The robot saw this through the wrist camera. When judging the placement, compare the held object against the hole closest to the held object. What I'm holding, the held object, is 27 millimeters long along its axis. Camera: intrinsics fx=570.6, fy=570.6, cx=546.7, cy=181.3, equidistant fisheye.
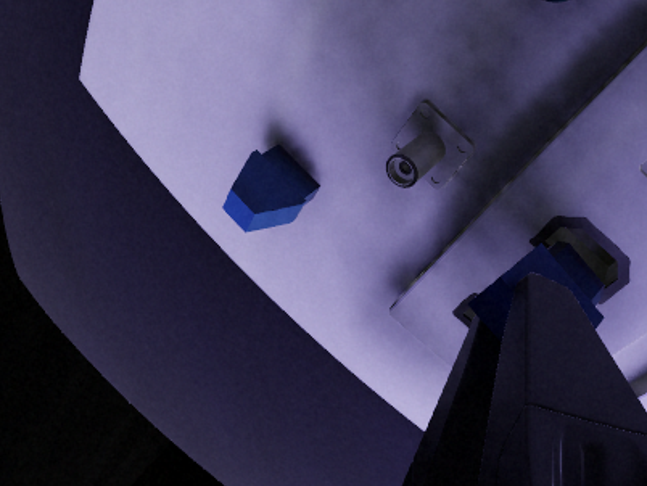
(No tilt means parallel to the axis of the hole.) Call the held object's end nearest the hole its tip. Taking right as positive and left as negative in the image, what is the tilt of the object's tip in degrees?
12°
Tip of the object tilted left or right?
Right
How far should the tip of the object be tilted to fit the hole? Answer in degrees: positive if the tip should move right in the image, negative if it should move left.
-12°
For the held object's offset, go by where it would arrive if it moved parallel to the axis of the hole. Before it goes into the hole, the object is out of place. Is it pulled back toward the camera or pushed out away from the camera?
Pushed out
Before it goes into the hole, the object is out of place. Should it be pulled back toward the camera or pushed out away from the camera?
Pulled back
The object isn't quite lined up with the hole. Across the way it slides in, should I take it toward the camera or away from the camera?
toward
